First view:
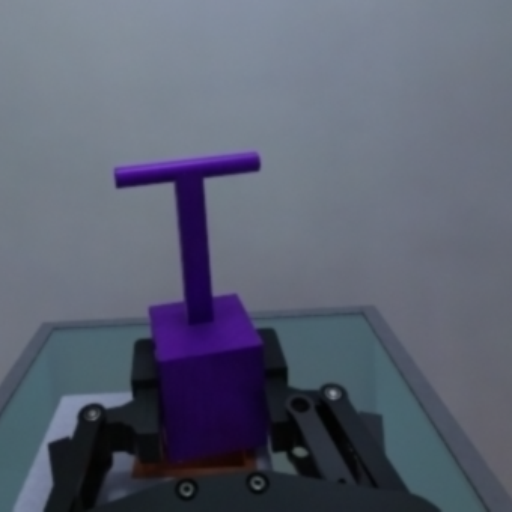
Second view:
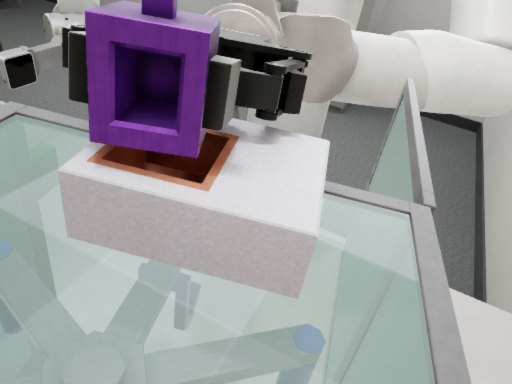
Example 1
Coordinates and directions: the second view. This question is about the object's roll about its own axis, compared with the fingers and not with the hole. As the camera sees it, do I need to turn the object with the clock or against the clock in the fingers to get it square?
with
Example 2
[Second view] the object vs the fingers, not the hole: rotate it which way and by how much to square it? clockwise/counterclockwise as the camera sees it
clockwise, 7°
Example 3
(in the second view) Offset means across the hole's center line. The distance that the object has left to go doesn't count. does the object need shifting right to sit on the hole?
yes
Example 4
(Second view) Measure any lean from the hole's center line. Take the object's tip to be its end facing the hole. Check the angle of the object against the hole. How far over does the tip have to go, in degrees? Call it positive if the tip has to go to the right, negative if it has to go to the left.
+2°
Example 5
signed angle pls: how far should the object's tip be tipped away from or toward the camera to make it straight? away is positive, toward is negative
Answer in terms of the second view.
+5°
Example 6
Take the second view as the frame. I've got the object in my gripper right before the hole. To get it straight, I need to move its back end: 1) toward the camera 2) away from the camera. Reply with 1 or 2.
1
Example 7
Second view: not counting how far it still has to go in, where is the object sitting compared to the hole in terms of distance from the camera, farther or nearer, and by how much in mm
farther, 1.5 mm
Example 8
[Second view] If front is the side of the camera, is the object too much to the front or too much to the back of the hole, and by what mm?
Too much to the back, 1.5 mm.
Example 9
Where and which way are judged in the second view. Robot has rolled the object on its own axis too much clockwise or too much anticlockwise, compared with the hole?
anticlockwise
